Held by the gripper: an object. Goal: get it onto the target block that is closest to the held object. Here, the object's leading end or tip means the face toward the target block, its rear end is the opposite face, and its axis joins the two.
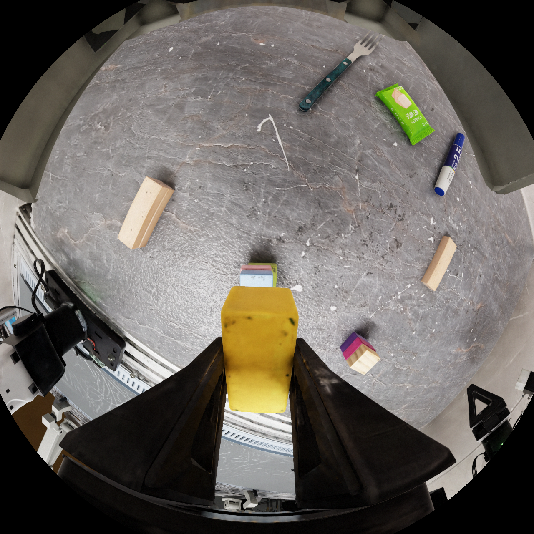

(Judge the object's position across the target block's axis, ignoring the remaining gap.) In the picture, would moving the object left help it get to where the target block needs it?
Yes

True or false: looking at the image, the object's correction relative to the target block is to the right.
False

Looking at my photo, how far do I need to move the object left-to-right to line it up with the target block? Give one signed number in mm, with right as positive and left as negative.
-4.0 mm

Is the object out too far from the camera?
No
